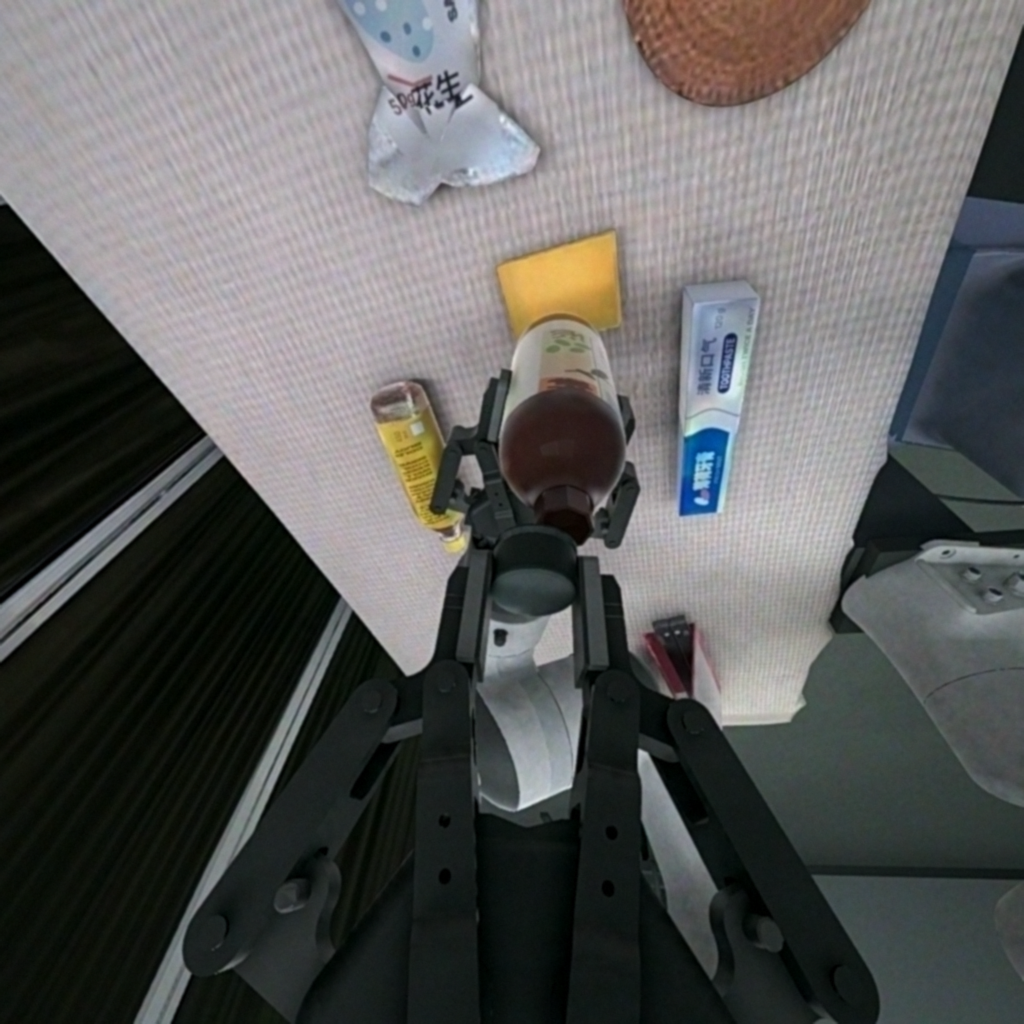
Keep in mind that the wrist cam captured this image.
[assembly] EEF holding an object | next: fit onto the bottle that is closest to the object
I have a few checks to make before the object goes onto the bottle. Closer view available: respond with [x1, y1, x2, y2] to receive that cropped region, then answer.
[400, 420, 600, 620]
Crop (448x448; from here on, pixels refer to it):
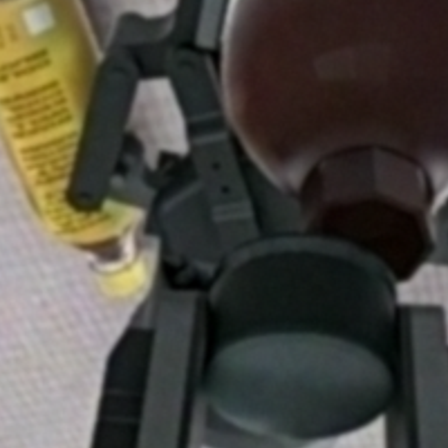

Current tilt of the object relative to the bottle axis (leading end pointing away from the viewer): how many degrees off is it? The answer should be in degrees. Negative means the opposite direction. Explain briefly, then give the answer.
If it were straight, the object would be seen about 46° from end-on
It's seen about 51° from end-on
Its tail end leans 51 - 46 = 5° away from the viewer, so its leading end points toward the viewer
So: -5

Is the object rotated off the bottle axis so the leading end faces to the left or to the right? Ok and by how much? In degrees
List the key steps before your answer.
Leading end at (301, 295)
10 mm back along its center line: (299, 348)
If it were straight, that would be at (300, 344)
The difference has a component of 1.0 px to the left
At about 6.7 px/mm, that's 1.0 / 6.7 = 0.1 mm
Its tail end leans asin(0.1 / 10) = 1° that way, so its leading end points to the right
So: right, 1°

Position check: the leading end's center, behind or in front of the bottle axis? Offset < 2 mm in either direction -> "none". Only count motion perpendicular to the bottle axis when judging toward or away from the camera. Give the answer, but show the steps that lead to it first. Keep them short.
Leading end at (301, 295), bottle at (367, 243)
Gap along the axis ≈ 19.2 mm
Pushed straight on, it lands at (304, 215)
Its miss has a component of 28.8 px toward the viewer
Scale that way ≈ 4.28 px/mm
Offset = 28.8 / 4.28 = 6.7 mm
So: in front

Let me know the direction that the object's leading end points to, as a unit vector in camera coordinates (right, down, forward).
[0.07, -0.72, 0.69]

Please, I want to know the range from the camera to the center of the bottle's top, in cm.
17.1 cm

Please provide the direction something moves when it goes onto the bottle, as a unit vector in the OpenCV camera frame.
[0.06, -0.65, 0.76]
